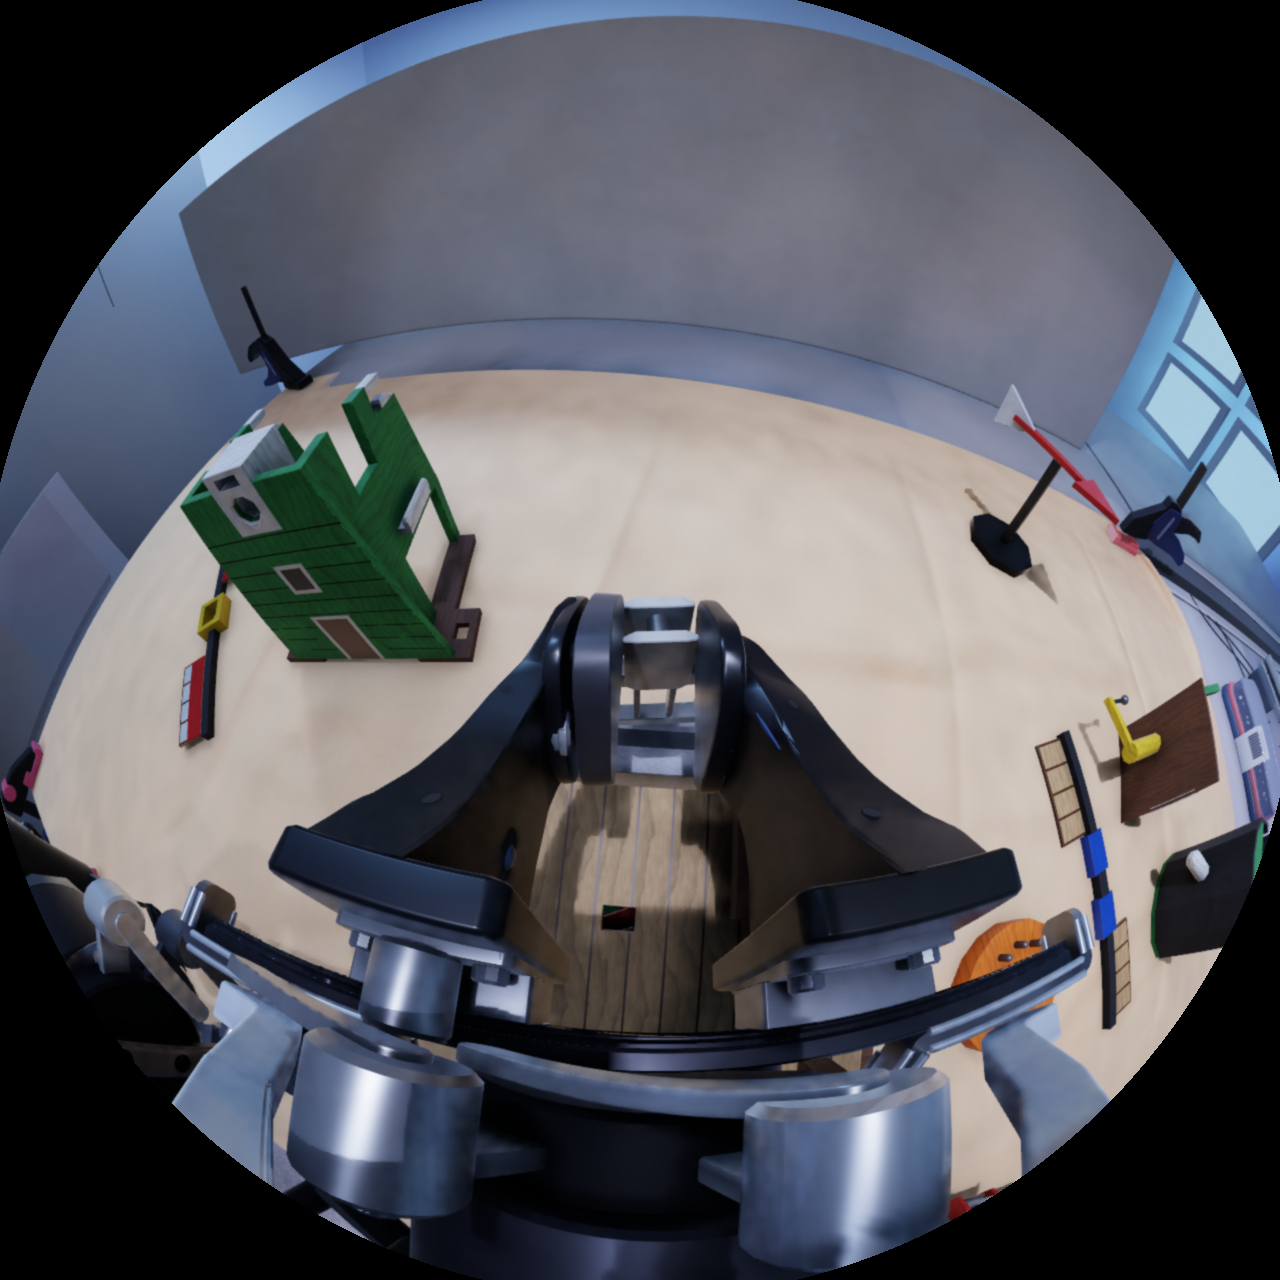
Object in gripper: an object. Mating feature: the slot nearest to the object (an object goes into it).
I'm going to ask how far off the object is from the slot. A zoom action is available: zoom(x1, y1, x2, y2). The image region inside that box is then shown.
zoom(540, 550, 760, 770)
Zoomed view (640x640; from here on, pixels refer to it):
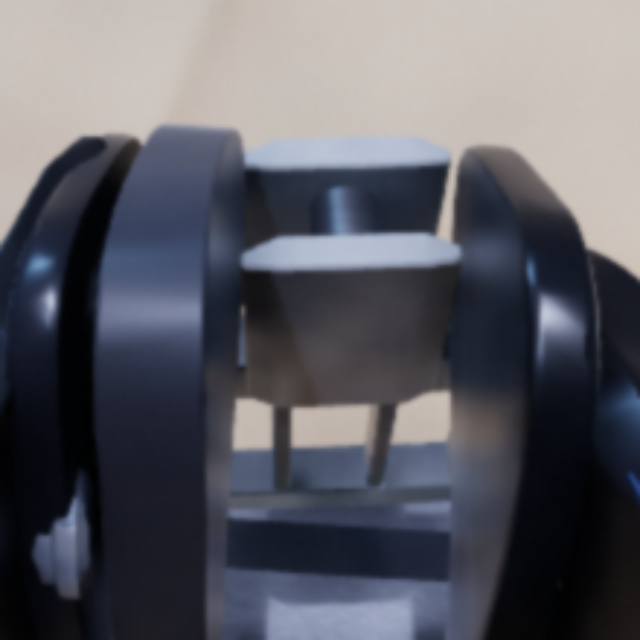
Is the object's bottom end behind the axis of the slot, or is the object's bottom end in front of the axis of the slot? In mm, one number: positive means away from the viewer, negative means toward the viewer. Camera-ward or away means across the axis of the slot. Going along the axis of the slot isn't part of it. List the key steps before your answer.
Bottom at [325, 495], slot at [335, 550]
Gap along the axis ≈ 14.1 mm
Pushed straight in, it lands at [322, 533]
Its miss has a component of 15.6 px away from the viewer
Scale that way ≈ 6.95 px/mm
Offset = 15.6 / 6.95 = 2.2 mm
Answer: 2.2
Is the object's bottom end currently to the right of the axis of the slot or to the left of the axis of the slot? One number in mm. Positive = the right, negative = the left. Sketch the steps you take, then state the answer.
Bottom at [325, 495], slot at [335, 550]
Gap along the axis ≈ 14.1 mm
Pushed straight in, it lands at [322, 533]
Its miss has a component of 14.7 px to the left
Scale that way ≈ 7.42 px/mm
Offset = 14.7 / 7.42 = 2.0 mm
Answer: -2.0
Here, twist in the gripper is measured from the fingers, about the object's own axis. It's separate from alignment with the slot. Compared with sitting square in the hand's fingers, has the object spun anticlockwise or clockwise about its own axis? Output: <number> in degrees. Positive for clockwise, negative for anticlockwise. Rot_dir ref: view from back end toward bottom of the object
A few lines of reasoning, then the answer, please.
Across its bottom, its midline runs from [161, 500] to [487, 488]
Square in the fingers, that would run from [162, 486] to [487, 502]
So it's rolled about 5° anticlockwise
Answer: -5
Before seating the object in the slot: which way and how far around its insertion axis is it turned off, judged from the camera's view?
counterclockwise 6°
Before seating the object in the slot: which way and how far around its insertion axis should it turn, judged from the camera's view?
clockwise 6°
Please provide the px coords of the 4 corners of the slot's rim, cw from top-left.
[175, 513], [499, 534], [498, 584], [169, 563]
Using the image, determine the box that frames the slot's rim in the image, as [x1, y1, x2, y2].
[169, 513, 499, 584]
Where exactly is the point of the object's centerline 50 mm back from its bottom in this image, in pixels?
[341, 296]
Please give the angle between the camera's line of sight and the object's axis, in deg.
21°
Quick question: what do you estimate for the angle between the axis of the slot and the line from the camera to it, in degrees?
19°
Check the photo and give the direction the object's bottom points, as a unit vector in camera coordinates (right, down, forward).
[-0.01, 0.52, 0.85]
